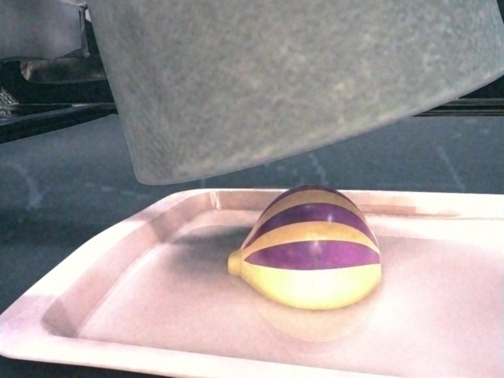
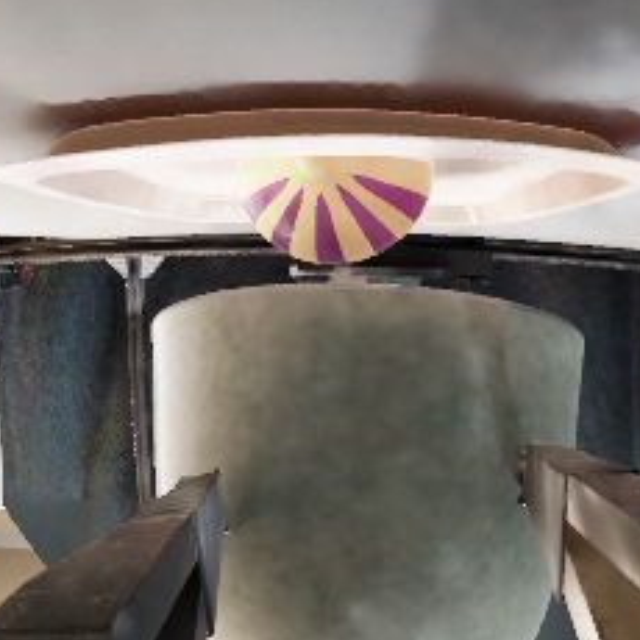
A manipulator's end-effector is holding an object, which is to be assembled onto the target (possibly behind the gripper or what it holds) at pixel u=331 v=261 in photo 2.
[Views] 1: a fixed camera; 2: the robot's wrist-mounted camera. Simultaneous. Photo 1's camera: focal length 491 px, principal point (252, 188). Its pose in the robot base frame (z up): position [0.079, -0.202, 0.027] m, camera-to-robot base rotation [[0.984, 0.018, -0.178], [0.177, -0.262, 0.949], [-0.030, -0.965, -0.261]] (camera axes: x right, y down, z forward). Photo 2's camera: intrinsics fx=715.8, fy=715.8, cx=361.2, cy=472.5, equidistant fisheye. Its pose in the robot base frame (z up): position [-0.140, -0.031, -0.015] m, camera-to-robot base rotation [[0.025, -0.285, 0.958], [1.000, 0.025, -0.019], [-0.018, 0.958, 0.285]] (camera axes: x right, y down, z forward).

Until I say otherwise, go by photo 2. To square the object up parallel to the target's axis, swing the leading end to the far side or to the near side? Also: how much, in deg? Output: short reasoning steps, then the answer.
If it were straight, the object would be seen about 96° from end-on
It's seen about 79° from end-on
Its rear end leans 96 - 79 = 17° to the near side, so its leading end points to the far side
=> Near side, 17°

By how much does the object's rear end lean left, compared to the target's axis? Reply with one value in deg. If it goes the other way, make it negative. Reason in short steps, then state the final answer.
Leading end at (367, 335)
50 mm back along its center line: (362, 507)
If it were straight, that would be at (364, 498)
The difference has a component of 2.5 px left
At about 3.35 px/mm, that's 2.5 / 3.35 = 0.7 mm
Its rear end leans asin(0.7 / 50) = 1° that way, so its leading end points right
=> 1

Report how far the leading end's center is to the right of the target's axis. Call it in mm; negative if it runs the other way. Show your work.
Leading end at (367, 335), target at (331, 261)
Gap along the axis ≈ 21.5 mm
Pushed straight on, it lands at (369, 261)
Its miss has a component of 37.4 px right
Scale that way ≈ 3.47 px/mm
Offset = 37.4 / 3.47 = 10.8 mm
=> 10.8
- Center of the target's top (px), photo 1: (311, 189)
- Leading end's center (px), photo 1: (313, 120)
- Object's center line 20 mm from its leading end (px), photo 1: (296, 62)
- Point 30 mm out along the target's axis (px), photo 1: (312, 97)
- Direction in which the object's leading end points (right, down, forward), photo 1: [0.31, 0.93, 0.20]
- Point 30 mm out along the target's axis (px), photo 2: (330, 363)
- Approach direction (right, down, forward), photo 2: [0.02, -0.96, -0.29]
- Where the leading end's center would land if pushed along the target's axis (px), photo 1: (313, 181)
